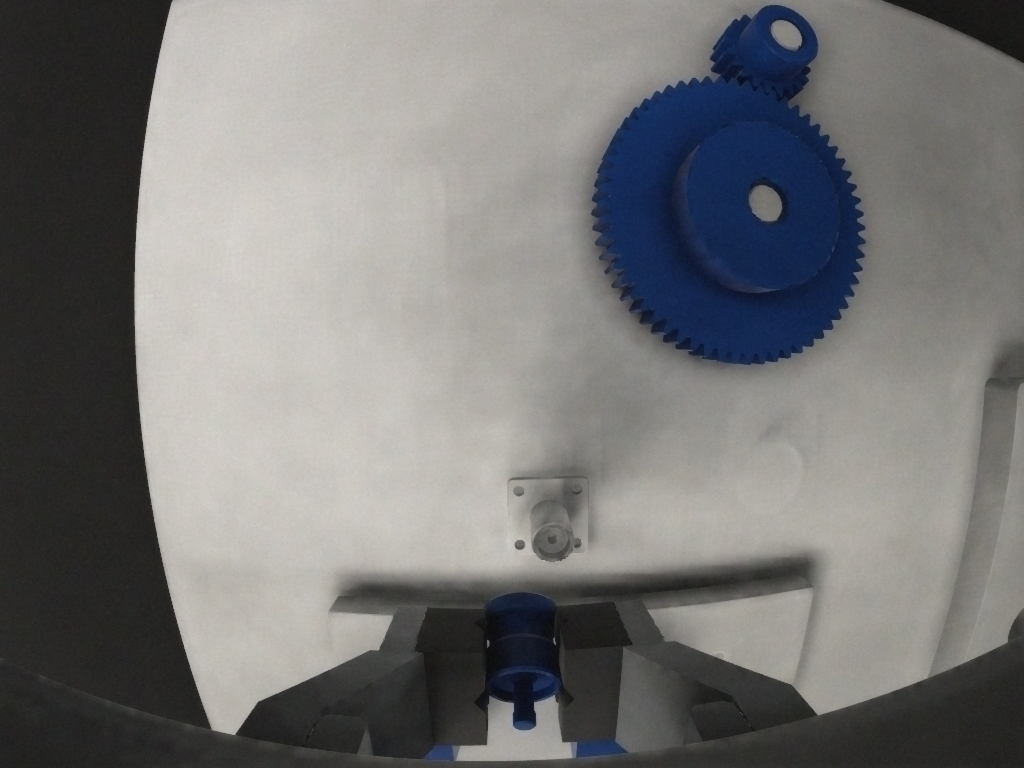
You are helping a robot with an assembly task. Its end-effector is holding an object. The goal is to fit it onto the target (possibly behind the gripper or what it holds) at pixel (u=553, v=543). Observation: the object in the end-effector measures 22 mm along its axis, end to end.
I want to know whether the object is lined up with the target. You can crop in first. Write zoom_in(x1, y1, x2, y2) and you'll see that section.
zoom_in(330, 418, 680, 768)
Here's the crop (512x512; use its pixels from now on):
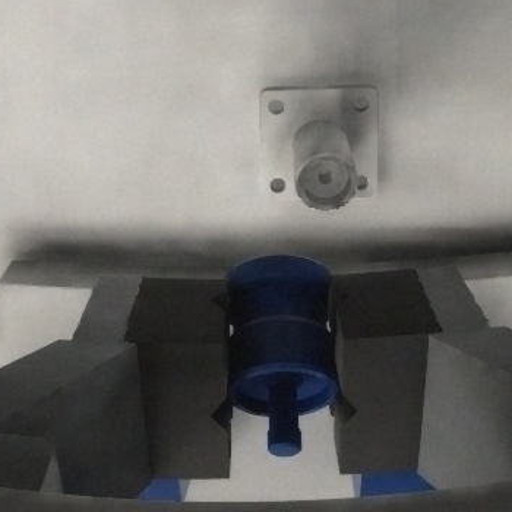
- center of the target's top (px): [326, 183]
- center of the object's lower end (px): [278, 286]
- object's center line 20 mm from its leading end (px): [284, 438]
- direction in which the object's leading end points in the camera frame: [-0.02, -0.49, 0.87]
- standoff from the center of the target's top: 12.3 mm
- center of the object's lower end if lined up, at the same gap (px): [334, 224]
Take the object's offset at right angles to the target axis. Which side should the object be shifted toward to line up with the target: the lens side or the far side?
the lens side
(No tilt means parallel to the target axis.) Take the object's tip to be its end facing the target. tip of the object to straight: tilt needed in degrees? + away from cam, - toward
+24°
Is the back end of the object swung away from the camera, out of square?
Yes
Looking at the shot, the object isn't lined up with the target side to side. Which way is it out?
Left
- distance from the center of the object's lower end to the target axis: 10.5 mm
